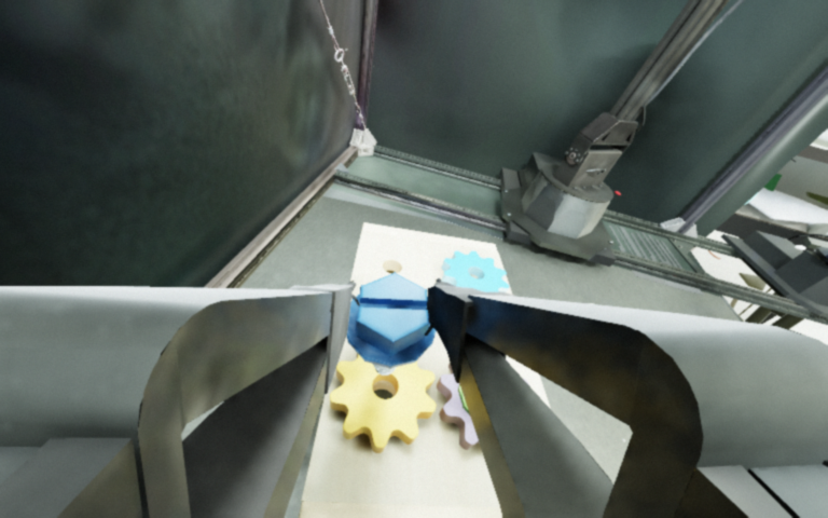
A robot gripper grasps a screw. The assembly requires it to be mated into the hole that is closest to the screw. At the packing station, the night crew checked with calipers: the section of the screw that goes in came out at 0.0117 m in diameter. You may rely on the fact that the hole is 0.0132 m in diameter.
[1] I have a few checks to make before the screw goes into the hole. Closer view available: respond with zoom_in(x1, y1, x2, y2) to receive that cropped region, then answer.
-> zoom_in(320, 320, 450, 450)
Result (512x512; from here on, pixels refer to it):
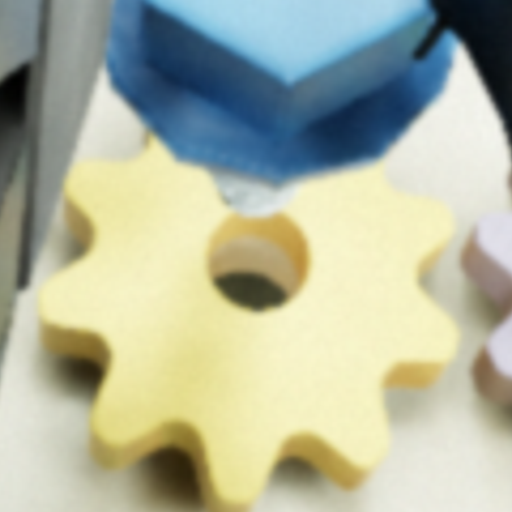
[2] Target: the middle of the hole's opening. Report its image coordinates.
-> (258, 256)
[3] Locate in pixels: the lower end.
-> (258, 175)
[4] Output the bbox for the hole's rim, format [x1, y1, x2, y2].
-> [206, 206, 309, 310]
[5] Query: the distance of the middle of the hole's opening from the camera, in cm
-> 16.1 cm
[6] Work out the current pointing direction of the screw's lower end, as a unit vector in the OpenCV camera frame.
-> [-0.13, 0.63, 0.77]
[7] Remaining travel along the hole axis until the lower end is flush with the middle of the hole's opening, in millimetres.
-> 13.0 mm
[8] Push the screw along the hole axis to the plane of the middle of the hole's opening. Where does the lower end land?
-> (245, 223)
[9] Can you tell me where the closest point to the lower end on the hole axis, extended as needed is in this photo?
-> (273, 209)
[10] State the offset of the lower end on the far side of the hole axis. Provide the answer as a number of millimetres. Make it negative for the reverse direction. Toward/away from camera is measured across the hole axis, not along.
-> 3.7
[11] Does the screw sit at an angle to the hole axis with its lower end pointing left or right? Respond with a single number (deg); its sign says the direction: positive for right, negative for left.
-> 2
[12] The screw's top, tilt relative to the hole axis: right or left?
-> Left
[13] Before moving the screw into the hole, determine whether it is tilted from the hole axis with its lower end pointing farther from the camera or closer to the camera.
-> Farther
